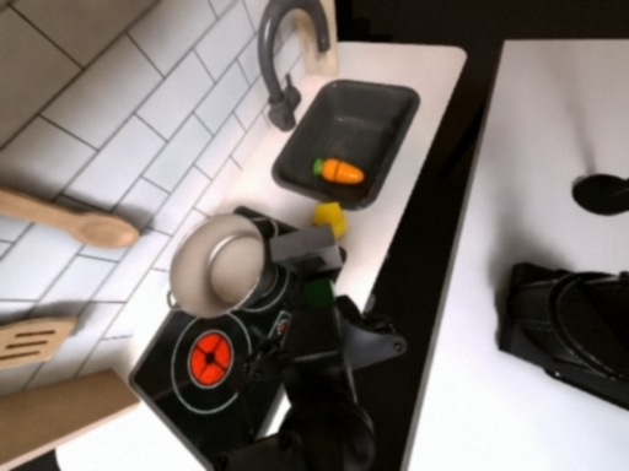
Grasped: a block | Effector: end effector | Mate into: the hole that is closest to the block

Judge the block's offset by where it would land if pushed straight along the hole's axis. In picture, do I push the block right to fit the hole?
No

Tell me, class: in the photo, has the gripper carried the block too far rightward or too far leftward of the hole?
It has carried it too far rightward.

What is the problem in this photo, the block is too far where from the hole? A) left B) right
B

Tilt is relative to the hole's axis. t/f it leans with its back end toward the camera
true
